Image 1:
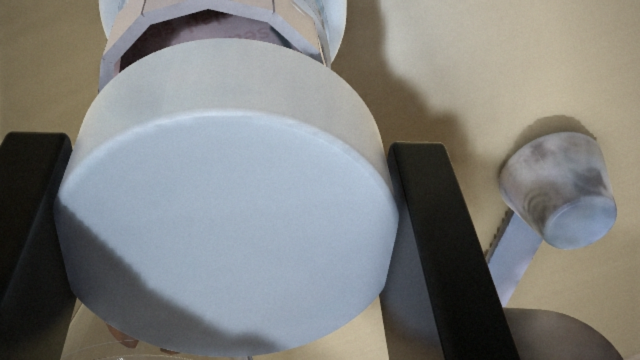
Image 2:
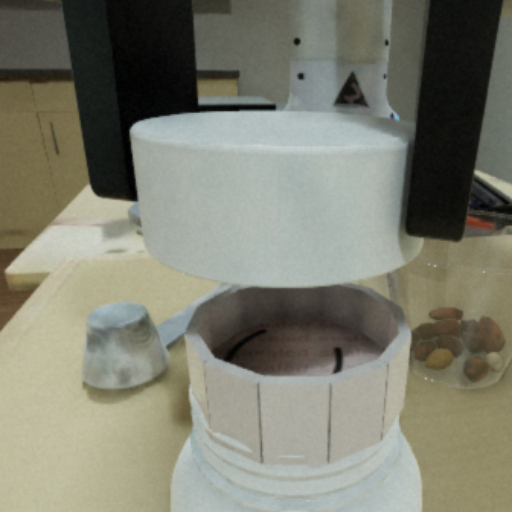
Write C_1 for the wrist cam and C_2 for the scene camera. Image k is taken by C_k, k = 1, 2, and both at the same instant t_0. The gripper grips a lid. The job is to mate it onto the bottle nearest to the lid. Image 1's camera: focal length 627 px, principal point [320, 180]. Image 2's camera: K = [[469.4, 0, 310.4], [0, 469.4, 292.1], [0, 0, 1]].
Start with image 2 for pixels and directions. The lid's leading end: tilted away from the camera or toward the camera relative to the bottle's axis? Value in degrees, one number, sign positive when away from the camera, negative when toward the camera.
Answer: 1

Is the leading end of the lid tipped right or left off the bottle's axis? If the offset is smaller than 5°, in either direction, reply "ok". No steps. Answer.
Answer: ok

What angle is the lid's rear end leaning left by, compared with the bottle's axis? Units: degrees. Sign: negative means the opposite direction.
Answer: -1

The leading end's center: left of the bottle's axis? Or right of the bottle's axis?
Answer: left

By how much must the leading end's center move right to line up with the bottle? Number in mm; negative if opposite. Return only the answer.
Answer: 2.1

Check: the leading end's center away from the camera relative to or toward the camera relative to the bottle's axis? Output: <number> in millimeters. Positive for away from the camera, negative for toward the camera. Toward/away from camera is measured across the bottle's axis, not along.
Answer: 2.7

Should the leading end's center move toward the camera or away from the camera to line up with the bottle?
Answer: toward
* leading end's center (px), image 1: [234, 174]
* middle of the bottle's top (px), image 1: [217, 108]
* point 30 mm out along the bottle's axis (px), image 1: [210, 238]
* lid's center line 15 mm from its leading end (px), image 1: [231, 246]
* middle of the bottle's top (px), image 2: [299, 319]
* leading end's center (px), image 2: [285, 231]
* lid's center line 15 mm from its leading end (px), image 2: [285, 136]
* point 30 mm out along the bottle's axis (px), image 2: [298, 137]
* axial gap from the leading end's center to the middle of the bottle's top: 14.9 mm
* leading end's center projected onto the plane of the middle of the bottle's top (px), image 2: [286, 312]
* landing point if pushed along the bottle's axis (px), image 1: [235, 117]
